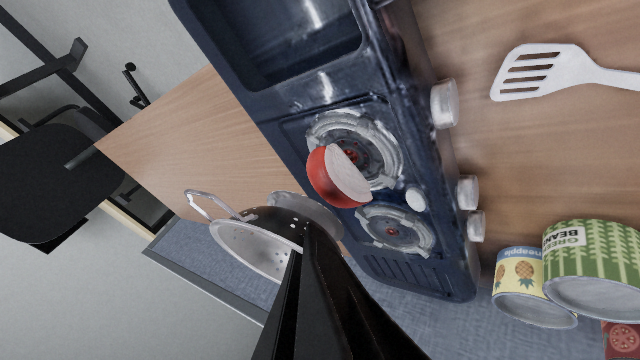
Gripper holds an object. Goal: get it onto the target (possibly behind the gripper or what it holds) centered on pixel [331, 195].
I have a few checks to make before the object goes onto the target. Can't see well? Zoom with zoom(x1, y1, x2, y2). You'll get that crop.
zoom(230, 130, 360, 260)
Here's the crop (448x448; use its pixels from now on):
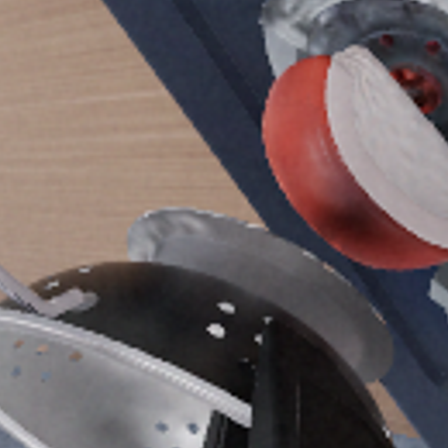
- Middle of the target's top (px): (348, 225)
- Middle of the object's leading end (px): (257, 301)
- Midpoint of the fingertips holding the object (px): (283, 354)
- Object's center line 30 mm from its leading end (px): (189, 432)
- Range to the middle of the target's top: 19.7 cm
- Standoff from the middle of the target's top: 25.4 mm
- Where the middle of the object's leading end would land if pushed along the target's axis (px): (314, 211)
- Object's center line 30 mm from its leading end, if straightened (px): (179, 426)
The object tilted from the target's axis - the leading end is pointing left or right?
Left
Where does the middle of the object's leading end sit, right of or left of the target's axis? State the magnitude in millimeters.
Left, 8.2 mm
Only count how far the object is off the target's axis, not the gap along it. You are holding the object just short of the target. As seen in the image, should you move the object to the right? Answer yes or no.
Yes
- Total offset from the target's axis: 8.5 mm
